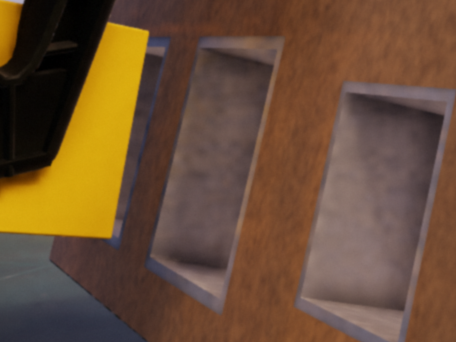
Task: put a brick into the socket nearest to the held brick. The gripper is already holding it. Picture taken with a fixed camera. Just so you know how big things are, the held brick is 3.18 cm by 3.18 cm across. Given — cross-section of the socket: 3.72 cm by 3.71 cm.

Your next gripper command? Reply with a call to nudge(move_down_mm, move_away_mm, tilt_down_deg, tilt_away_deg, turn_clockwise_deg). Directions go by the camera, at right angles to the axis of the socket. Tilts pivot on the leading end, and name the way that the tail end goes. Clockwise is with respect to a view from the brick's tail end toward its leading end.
nudge(1.5, -10.5, -3, 17, 2)
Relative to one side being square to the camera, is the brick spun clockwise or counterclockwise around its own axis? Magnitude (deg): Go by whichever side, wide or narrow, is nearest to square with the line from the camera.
Clockwise, 1 degree
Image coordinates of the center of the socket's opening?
[209, 160]
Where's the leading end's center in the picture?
[77, 125]
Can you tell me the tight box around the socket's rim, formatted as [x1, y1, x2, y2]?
[149, 47, 277, 299]
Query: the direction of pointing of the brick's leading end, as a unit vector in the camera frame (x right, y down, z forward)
[0.66, 0.20, 0.72]
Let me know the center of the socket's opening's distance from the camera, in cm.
19.0 cm
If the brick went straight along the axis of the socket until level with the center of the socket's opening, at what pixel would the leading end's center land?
[191, 147]
